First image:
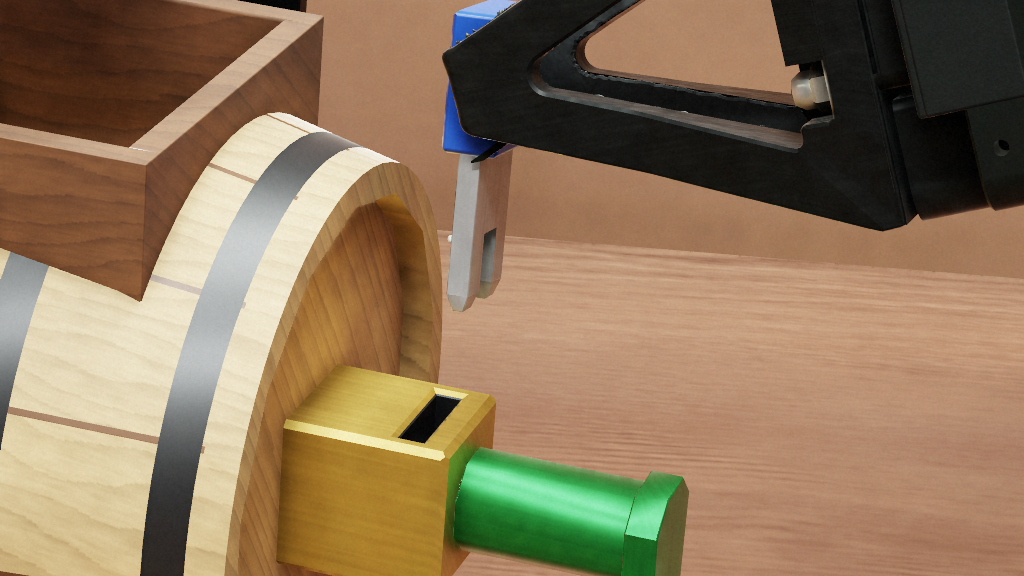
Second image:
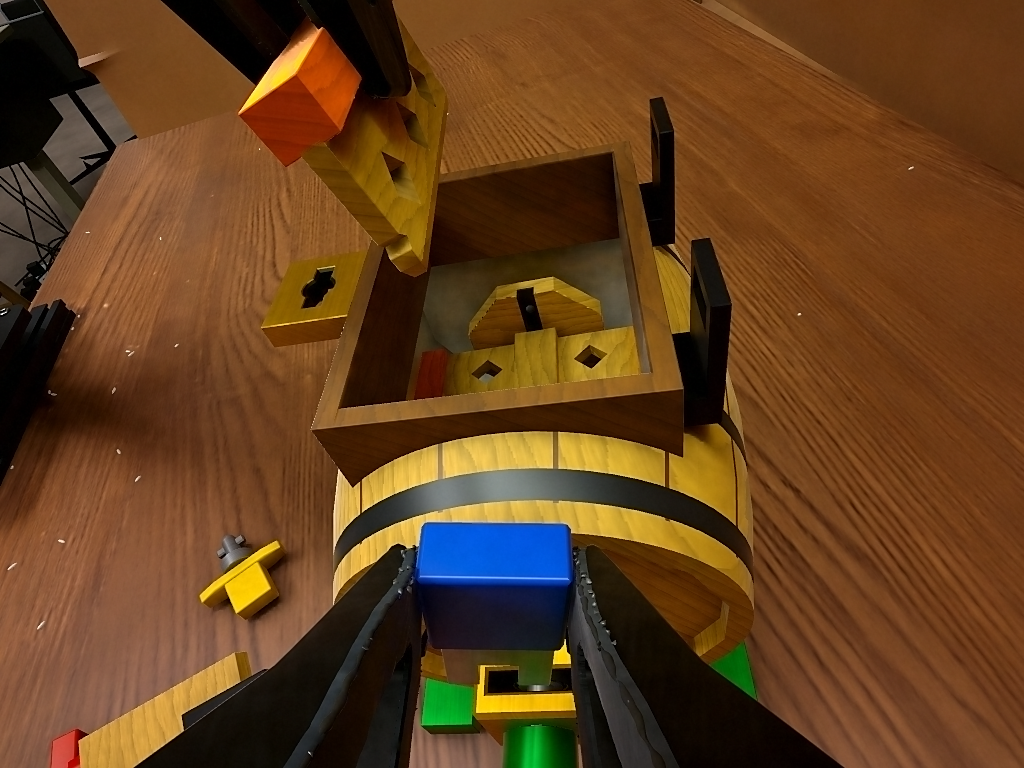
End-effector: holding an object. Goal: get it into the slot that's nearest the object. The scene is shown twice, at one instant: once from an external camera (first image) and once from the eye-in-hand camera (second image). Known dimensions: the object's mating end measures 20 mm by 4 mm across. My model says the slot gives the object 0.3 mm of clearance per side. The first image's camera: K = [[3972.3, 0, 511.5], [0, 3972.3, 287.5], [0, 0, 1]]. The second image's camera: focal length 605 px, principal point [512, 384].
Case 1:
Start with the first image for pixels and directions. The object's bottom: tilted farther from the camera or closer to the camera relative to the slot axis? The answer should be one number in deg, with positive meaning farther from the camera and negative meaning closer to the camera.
-12
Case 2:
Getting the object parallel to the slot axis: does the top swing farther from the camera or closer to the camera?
Closer
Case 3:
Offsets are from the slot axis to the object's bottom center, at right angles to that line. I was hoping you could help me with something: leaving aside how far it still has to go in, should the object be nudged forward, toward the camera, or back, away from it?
back
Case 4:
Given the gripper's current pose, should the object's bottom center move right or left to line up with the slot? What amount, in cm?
0.6 cm left
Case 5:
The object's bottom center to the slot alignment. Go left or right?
Left
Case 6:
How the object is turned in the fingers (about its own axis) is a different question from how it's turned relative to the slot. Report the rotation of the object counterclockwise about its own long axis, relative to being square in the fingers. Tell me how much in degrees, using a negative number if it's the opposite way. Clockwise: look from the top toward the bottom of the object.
-1
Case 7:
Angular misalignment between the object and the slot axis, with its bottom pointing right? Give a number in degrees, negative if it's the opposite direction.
-1
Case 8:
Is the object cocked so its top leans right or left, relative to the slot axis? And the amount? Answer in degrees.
1° right
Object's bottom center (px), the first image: [472, 303]
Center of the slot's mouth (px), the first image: [429, 415]
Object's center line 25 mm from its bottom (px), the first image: [485, 158]
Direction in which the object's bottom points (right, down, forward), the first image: [-0.09, 0.98, 0.20]
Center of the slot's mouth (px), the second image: [530, 679]
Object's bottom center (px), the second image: [499, 679]
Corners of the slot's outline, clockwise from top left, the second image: [487, 669], [575, 665], [576, 690], [486, 693]
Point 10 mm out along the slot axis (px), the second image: [522, 665]
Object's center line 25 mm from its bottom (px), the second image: [497, 626]
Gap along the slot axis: 2.3 cm
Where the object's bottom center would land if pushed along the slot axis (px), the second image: [521, 711]
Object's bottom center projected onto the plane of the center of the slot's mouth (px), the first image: [463, 427]
